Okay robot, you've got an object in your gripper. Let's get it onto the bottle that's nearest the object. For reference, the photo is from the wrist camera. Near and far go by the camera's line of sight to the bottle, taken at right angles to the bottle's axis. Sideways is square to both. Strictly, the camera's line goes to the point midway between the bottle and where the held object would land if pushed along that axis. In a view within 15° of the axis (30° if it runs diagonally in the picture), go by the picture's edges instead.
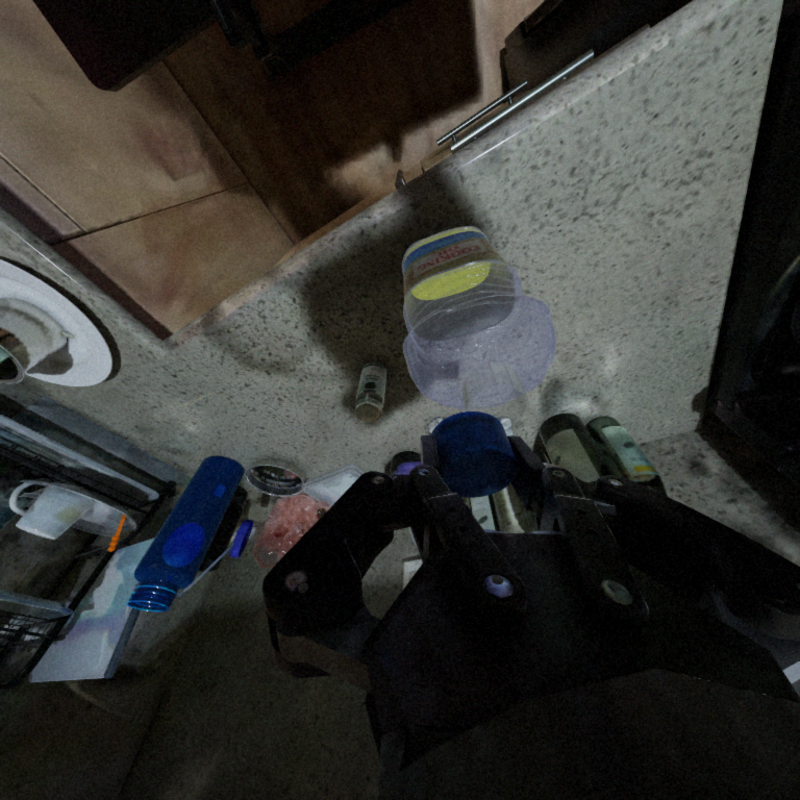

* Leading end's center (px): (466, 436)
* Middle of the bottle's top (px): (497, 408)
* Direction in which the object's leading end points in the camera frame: [-0.01, -0.67, 0.75]
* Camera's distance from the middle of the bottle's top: 18.1 cm
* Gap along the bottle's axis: 14.9 mm
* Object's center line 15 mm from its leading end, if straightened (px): (470, 458)
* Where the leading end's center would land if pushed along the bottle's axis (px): (462, 417)

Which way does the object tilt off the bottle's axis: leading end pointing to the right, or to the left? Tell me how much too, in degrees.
Left, 2°

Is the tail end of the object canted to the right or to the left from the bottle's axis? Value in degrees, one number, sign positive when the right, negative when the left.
+2

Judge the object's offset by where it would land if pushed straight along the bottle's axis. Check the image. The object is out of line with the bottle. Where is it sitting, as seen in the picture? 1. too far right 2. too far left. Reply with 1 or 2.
2

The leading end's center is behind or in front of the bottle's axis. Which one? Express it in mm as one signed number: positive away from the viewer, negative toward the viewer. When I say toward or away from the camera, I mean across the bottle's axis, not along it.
+1.0

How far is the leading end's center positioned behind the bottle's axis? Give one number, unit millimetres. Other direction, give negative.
+1.0
